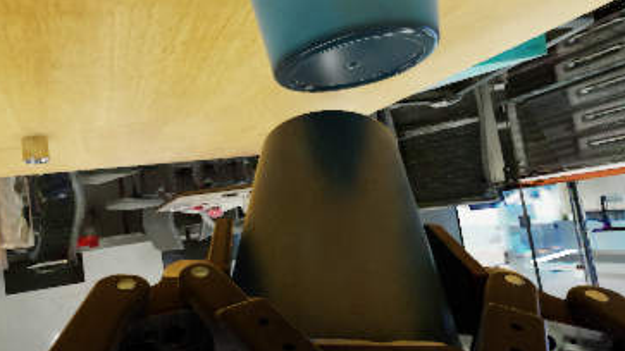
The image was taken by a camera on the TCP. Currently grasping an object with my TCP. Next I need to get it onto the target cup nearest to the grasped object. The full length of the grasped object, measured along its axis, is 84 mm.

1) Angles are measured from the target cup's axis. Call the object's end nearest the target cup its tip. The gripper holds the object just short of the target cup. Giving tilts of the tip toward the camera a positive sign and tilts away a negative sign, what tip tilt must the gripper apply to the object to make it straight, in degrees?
+27°
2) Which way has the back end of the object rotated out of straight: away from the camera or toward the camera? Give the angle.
Toward the camera, 27°
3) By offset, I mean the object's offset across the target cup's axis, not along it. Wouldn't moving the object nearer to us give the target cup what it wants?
Yes
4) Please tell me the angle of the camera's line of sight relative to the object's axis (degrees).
55 degrees
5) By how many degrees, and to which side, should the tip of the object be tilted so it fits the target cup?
5° to the left
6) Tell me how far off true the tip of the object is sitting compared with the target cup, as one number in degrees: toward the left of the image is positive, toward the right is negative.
-5°
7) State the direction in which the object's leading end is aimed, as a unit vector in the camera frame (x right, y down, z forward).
[0.06, -0.86, 0.50]
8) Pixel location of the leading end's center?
(327, 150)
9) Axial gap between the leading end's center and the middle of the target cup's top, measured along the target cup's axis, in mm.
21.4 mm
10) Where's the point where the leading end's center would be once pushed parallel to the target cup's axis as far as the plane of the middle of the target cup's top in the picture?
(318, 100)
